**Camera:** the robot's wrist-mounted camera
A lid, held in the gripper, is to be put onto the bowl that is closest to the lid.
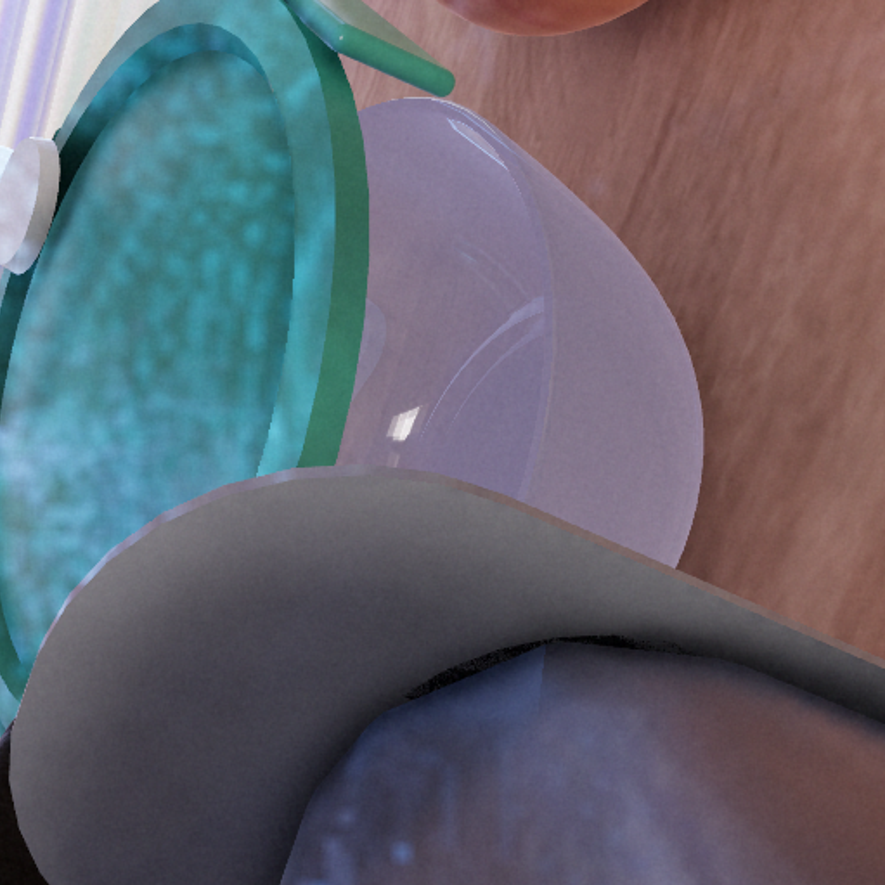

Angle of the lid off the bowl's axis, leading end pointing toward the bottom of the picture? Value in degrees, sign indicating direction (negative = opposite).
-1

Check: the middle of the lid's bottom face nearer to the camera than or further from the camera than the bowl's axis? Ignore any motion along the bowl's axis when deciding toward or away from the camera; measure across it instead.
nearer

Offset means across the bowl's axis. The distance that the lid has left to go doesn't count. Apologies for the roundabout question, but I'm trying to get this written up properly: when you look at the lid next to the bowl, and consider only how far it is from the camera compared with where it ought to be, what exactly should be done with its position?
Move it farther from the camera

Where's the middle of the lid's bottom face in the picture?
(210, 414)

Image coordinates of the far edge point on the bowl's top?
(161, 400)

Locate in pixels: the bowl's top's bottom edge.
(219, 746)

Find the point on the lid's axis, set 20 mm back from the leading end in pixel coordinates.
(120, 392)

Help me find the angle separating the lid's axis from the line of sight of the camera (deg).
61

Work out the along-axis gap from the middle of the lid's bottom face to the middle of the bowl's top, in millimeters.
26.7

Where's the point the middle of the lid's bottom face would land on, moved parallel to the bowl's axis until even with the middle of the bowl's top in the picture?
(320, 443)

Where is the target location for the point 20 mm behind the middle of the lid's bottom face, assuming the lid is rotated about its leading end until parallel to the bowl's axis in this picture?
(120, 390)
